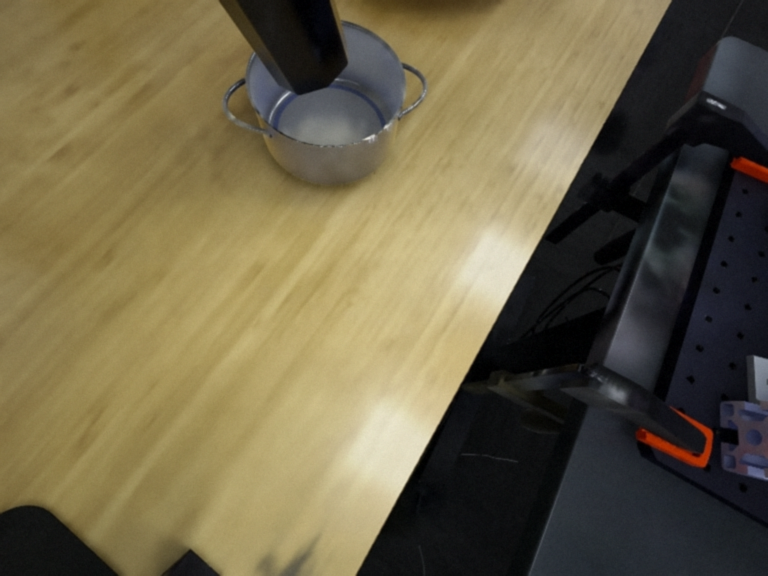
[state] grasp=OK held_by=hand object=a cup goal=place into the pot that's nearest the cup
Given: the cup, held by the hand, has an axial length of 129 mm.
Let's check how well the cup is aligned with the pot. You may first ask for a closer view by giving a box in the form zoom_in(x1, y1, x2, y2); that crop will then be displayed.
zoom_in(130, 0, 510, 380)
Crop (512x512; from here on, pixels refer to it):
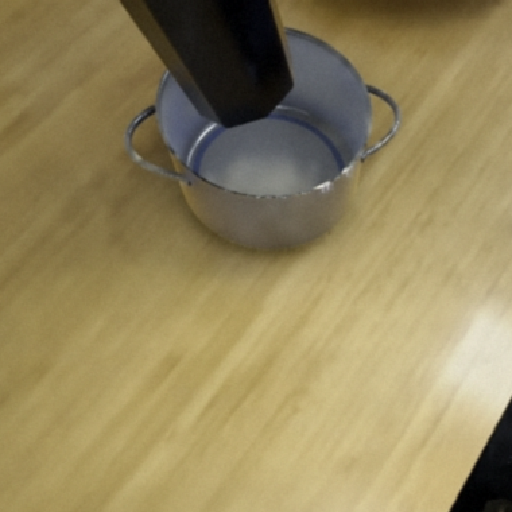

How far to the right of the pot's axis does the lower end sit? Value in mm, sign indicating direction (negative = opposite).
-9.8

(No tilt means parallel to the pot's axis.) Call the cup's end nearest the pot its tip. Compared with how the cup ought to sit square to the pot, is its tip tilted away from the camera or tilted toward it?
Toward it

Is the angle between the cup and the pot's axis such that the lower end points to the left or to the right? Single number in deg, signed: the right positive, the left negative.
+18.7

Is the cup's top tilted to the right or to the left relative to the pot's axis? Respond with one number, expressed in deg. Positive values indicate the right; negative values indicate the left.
-18.7

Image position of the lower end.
[246, 86]

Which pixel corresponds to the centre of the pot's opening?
[266, 106]

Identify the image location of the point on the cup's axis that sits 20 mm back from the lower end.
[228, 50]

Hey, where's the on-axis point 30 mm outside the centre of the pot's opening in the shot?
[263, 56]

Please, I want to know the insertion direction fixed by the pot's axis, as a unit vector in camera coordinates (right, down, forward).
[-0.09, 0.28, 0.96]

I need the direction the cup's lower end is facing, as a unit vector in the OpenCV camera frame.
[0.24, 0.32, 0.92]

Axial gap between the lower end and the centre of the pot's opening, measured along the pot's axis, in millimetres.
12.5 mm

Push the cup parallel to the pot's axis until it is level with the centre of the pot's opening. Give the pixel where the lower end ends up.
[248, 106]

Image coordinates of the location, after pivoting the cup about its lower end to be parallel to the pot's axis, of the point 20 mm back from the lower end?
[242, 51]
